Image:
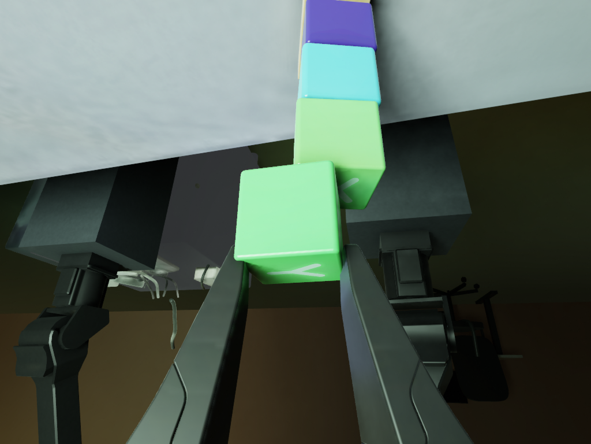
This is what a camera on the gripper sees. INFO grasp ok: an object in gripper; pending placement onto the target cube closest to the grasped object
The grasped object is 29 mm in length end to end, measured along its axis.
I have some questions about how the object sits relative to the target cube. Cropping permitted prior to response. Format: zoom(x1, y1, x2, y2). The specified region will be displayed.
zoom(180, 80, 470, 370)
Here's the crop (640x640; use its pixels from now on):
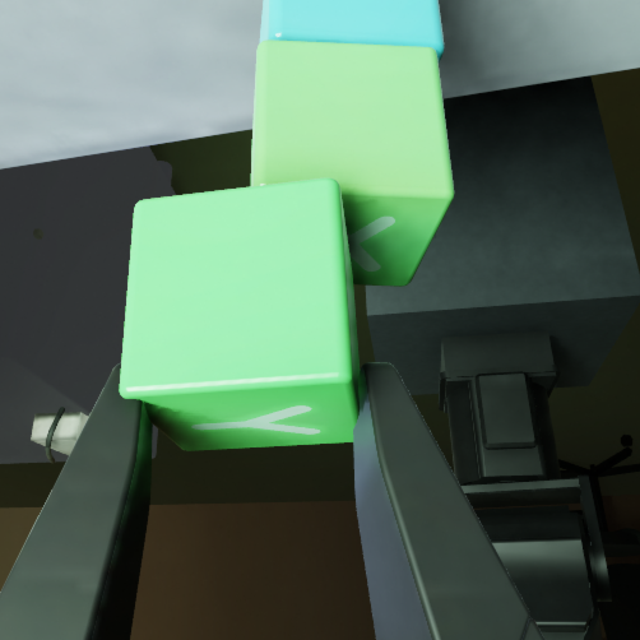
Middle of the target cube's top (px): x=341, y=244
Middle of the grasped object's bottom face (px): x=252, y=239
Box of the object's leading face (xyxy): [130, 172, 353, 290]
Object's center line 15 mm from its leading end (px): x=253, y=327
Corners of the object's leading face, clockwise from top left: x=130, y=197, x=338, y=172, x=353, y=274, x=188, y=290
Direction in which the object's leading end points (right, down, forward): [-0.01, -0.90, 0.43]
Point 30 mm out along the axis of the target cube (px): x=348, y=425
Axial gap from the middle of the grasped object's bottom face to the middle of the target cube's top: 1.4 mm
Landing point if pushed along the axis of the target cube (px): x=252, y=231
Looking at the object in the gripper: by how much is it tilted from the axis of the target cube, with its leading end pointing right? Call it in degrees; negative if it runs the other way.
-1
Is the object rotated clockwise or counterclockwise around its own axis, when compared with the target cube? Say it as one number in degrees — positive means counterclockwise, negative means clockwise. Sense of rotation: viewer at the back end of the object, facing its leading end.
13
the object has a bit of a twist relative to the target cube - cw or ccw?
ccw
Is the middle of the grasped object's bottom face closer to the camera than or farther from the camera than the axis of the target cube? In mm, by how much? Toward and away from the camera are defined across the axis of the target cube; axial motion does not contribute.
4.2 mm closer
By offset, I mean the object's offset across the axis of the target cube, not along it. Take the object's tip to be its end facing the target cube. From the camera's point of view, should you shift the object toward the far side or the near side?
The far side
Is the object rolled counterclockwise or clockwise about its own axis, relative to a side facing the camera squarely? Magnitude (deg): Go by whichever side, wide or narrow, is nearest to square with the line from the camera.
11° counterclockwise
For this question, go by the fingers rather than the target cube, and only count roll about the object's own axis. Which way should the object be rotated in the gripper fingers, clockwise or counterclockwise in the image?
Clockwise
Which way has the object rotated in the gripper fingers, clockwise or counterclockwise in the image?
Counterclockwise
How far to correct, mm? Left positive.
-14.0 mm
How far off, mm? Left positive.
14.0 mm
